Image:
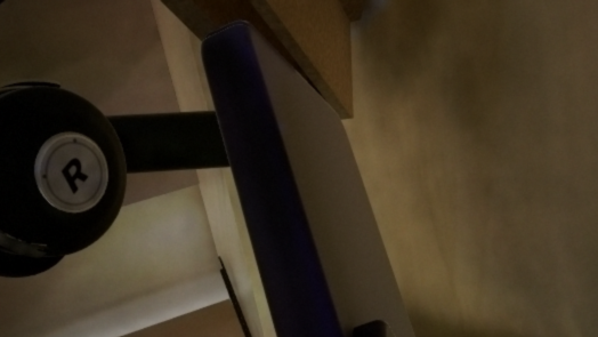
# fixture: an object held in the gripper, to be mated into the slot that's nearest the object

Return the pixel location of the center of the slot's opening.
(270, 59)
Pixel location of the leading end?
(280, 77)
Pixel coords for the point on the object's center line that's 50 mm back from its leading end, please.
(332, 243)
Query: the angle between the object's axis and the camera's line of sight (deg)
64.0°
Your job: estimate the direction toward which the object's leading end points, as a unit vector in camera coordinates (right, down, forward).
[-0.30, -0.92, 0.25]
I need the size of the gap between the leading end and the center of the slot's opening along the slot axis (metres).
0.0180 m
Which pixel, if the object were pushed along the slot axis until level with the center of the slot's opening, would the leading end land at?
(280, 20)
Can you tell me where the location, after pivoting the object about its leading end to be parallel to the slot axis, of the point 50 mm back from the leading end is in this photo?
(281, 252)
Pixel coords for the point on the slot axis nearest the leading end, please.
(270, 111)
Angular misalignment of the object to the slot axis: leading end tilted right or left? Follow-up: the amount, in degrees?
Left, 15.7°
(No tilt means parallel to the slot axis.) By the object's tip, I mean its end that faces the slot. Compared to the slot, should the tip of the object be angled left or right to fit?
Right.
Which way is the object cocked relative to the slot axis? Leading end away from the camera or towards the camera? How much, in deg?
Away, 2.5°
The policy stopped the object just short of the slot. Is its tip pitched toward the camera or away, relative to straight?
Its tip is pitched away from the camera.
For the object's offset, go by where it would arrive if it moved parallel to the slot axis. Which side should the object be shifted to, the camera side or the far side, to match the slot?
The far side, 25.0 mm.
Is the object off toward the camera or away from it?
toward
